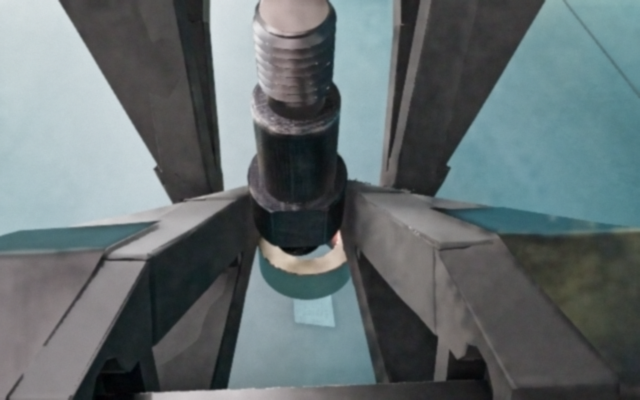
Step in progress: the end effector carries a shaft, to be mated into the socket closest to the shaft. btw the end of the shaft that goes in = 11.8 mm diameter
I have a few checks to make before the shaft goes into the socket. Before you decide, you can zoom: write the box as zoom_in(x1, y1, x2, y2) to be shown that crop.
zoom_in(150, 40, 450, 340)
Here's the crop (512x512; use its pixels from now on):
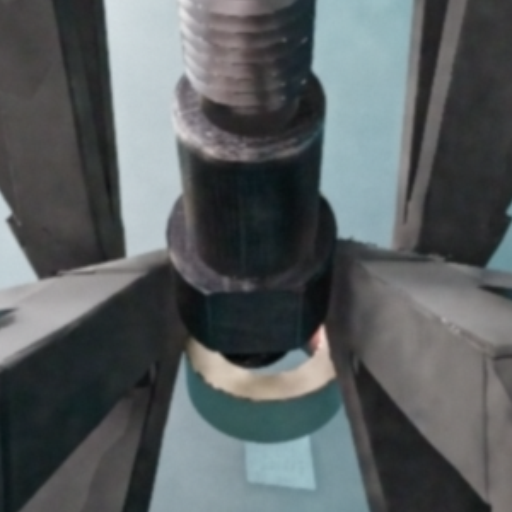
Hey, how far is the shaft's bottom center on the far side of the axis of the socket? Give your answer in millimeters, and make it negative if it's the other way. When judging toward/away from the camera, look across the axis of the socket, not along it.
-4.2
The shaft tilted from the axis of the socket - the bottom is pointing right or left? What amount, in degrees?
0°
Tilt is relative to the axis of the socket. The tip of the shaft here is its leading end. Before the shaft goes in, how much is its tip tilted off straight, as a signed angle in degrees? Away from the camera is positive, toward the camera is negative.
+14°
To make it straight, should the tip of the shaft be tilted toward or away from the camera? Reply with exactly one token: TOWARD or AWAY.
TOWARD
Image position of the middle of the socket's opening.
(268, 333)
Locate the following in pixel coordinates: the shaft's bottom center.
(252, 335)
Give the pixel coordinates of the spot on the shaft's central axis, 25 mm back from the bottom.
(250, 235)
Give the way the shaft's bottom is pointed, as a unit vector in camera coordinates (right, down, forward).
[-0.02, 0.53, 0.85]
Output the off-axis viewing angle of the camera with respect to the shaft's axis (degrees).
28°
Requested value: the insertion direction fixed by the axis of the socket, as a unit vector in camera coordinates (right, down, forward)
[-0.03, 0.71, 0.70]
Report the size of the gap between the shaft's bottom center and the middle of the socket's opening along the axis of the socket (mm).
4.3 mm
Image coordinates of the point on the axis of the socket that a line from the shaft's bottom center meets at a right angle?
(268, 313)
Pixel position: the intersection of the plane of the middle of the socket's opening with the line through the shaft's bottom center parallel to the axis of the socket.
(252, 355)
